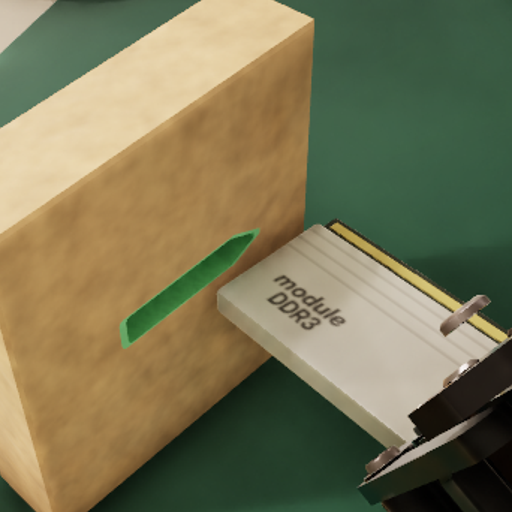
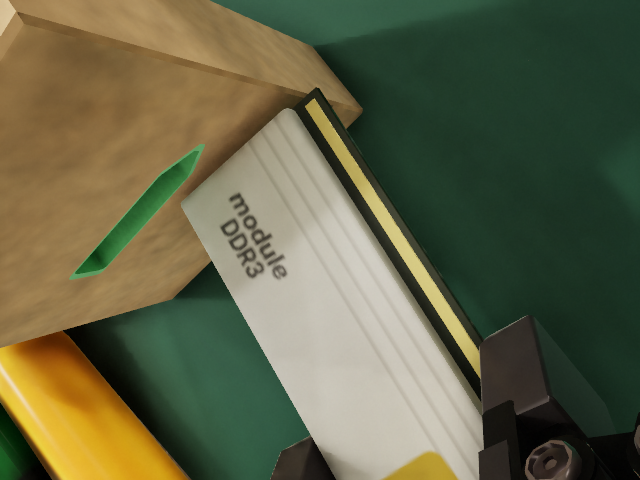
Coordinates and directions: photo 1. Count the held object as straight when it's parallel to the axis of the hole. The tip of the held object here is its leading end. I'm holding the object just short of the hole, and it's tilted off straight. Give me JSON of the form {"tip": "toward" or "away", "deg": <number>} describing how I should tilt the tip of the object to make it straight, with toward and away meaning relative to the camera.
{"tip": "toward", "deg": 4}

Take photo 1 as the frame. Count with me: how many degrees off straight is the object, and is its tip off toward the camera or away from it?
4 degrees, away from the camera.

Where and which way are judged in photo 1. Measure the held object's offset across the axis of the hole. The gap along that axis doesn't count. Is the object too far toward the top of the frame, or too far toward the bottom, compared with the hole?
Too far toward the top

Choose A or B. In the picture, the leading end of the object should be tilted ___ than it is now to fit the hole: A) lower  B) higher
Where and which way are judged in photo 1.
A

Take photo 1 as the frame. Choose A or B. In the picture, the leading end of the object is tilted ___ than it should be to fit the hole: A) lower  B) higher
B

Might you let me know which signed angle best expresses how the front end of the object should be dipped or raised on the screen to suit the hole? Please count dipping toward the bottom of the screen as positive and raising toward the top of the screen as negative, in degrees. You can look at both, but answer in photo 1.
+3°

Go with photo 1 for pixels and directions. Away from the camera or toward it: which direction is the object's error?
Away from the camera.

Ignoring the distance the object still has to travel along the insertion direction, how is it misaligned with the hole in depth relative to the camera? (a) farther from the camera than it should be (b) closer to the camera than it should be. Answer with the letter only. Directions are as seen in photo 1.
a
